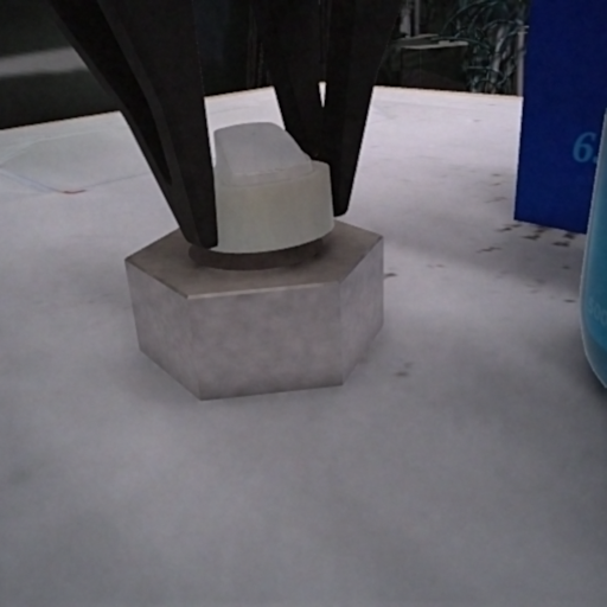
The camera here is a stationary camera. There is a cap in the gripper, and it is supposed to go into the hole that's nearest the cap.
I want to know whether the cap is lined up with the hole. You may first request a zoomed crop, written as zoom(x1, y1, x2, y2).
zoom(80, 40, 400, 360)
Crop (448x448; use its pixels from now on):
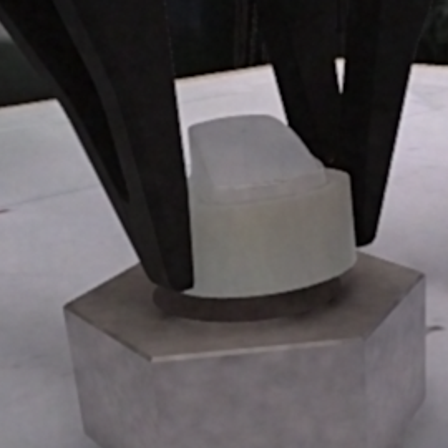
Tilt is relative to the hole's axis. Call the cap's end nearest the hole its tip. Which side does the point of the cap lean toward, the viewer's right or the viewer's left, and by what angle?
The viewer's right, 4°
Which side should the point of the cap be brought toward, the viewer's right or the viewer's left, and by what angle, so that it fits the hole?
The viewer's left, 4°
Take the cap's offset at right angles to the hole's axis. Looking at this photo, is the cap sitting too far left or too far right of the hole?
It's sitting too far right.
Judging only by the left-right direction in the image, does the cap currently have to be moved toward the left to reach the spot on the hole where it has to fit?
Yes
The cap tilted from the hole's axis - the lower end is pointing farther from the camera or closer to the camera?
Closer
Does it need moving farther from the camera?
Yes.
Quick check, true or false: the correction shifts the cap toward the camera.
False
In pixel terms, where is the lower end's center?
x=264, y=269
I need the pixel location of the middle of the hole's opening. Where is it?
x=247, y=287
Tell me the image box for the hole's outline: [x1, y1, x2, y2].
[152, 258, 340, 322]
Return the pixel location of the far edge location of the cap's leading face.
x=262, y=247
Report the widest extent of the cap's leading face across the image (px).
185 px
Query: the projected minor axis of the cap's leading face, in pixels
49 px
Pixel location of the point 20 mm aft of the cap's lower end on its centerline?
x=247, y=150
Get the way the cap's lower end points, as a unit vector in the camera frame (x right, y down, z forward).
[0.12, 0.92, 0.36]
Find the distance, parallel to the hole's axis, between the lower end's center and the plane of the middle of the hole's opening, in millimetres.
4.8 mm
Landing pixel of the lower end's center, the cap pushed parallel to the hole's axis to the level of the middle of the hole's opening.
x=266, y=295
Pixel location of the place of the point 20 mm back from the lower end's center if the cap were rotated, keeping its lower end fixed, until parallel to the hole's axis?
x=255, y=151
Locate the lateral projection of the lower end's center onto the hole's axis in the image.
x=244, y=261
